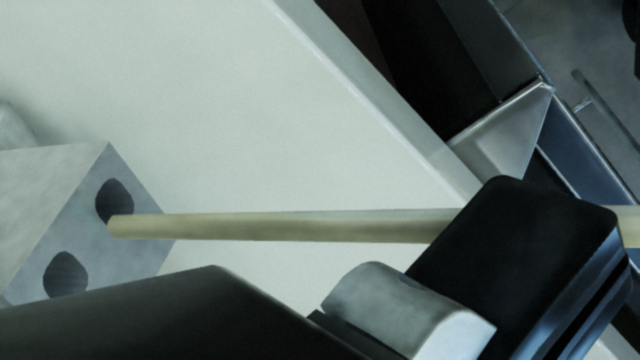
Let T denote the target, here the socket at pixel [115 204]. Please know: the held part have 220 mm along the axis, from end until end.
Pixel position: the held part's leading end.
[115, 226]
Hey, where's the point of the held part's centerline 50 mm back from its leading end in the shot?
[323, 227]
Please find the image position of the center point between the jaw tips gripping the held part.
[562, 224]
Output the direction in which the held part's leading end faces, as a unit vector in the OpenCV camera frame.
[-0.87, 0.03, 0.49]
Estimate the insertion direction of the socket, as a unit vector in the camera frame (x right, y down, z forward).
[-0.87, 0.04, 0.50]
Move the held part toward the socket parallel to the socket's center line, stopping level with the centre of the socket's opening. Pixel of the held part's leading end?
[93, 227]
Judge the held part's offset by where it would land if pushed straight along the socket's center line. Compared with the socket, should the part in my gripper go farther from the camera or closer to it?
It should go farther from the camera.
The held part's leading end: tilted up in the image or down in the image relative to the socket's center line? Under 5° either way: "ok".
ok
